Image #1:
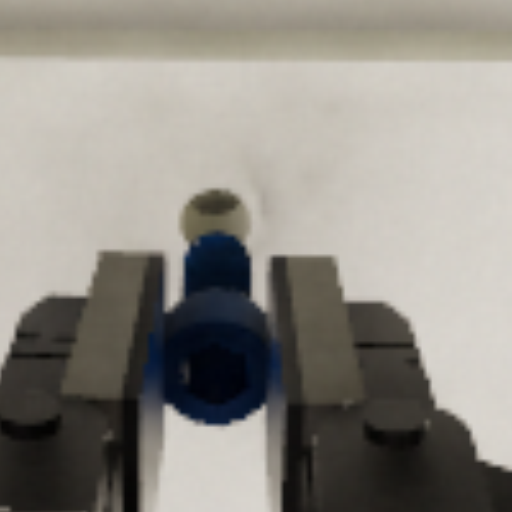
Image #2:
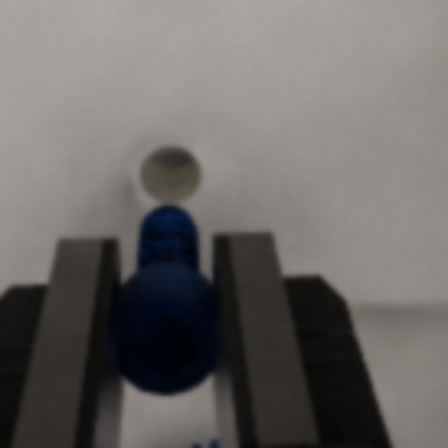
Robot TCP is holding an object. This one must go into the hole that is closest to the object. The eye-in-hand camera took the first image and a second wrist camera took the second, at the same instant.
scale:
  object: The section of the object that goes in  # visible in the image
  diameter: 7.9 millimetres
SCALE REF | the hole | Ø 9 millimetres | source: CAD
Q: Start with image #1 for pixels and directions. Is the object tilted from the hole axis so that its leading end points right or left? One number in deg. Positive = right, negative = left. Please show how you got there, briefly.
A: Leading end at (217, 260)
20 mm back along its center line: (216, 339)
If it were straight, that would be at (219, 338)
The difference has a component of 3.8 px left
At about 9.47 px/mm, that's 3.8 / 9.47 = 0.4 mm
Its rear end leans asin(0.4 / 20) = 1° that way, so its leading end points right
So: 1
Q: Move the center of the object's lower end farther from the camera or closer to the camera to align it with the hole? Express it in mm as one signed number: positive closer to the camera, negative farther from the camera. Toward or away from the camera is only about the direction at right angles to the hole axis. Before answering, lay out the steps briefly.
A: Image #1: leading end at (217, 260), hole at (215, 223)
Image #2: leading end at (168, 232), hole at (170, 175)
Let g be the gap along the axis, d the offset away from image #1's camera, and s the offset to the right in image #1
s ≈ 0.0 mm
In image #1 it looks 4.5 mm out along the axis: 0.39 g + 0.92 d = 4.5
In image #2 it looks 7.5 mm out along the axis: 0.39 g - 0.91 d + 0.11 s = 7.5
Solving: g = 15.4 mm, d = -1.6 mm
So: -1.6
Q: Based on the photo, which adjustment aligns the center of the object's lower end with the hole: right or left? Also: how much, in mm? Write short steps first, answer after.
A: Leading end at (217, 260), hole at (215, 223)
Gap along the axis ≈ 15.3 mm
Pushed straight in, it lands at (215, 211)
Its miss has a component of 0.3 px left
Scale that way ≈ 7.83 px/mm
Offset = 0.3 / 7.83 = 0.0 mm
So: 0.0 mm
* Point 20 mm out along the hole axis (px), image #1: (218, 290)
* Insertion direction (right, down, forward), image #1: [-0.02, -0.24, 0.97]
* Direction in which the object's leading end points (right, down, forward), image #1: [0.00, -0.25, 0.97]
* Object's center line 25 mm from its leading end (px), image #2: (167, 332)
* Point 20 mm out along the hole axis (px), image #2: (166, 236)
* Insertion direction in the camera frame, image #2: [-0.03, -0.20, 0.98]
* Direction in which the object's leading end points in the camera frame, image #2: [-0.05, -0.19, 0.98]
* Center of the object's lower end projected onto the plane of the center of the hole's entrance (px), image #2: (171, 185)
